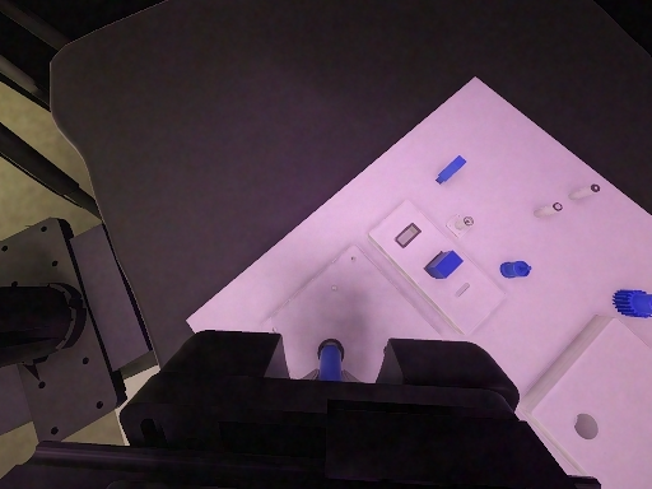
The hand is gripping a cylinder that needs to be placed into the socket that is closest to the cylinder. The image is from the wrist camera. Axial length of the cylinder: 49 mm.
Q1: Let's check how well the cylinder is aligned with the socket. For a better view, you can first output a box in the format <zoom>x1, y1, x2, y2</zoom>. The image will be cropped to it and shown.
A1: <zoom>270, 290, 400, 420</zoom>
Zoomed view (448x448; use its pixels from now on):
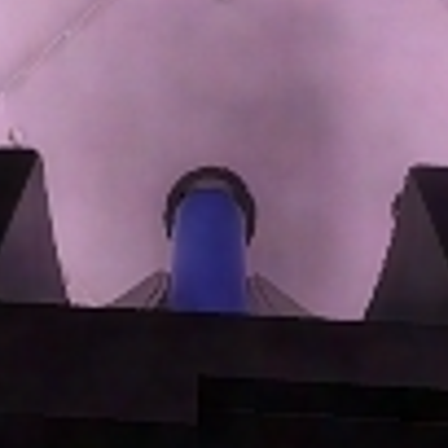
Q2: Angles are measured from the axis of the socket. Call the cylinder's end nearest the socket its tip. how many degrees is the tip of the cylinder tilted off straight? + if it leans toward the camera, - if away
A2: +11°
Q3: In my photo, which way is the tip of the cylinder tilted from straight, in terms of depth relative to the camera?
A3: Toward the camera
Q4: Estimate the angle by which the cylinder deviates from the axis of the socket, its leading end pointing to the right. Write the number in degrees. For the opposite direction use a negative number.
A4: 1
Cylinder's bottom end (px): (209, 221)
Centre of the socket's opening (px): (210, 216)
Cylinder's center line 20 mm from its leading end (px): (208, 269)
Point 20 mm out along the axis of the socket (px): (210, 244)
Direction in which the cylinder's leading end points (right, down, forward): [0.03, 0.01, 1.00]
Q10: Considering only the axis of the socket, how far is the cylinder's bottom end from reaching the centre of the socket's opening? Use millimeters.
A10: Unclear from this far: probably 0 to 20 mm. A closer look would settle it.
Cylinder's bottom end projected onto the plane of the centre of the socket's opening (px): (209, 216)
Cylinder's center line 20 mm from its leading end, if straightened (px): (209, 250)
